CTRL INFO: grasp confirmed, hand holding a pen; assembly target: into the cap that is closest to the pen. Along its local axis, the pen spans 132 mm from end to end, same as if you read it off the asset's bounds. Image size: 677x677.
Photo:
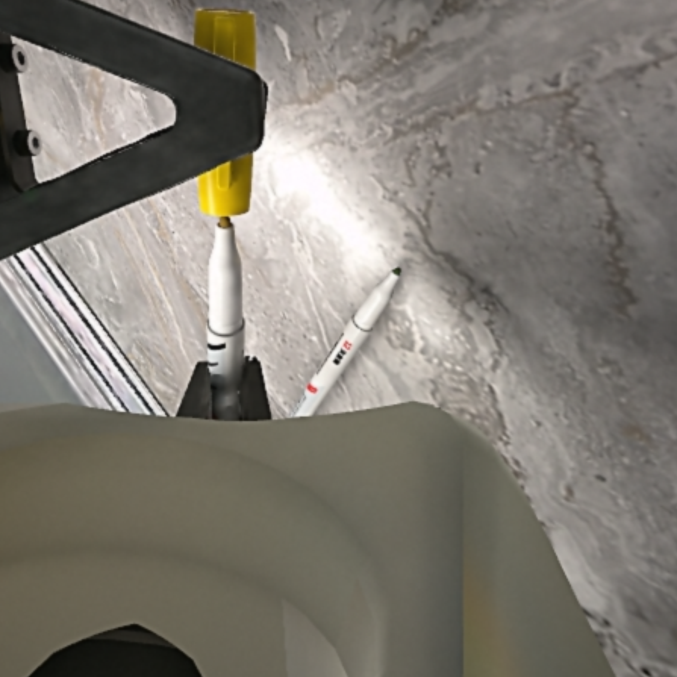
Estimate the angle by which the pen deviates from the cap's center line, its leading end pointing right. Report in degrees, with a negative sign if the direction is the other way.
-0.6
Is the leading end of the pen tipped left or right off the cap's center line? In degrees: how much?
left, 0.6 deg
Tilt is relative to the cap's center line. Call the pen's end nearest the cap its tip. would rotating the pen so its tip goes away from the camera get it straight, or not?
yes
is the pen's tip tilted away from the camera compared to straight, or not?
no
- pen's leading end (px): (224, 214)
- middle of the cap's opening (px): (225, 209)
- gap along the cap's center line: 1 mm
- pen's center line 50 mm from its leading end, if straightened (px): (224, 400)
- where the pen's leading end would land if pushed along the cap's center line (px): (224, 209)
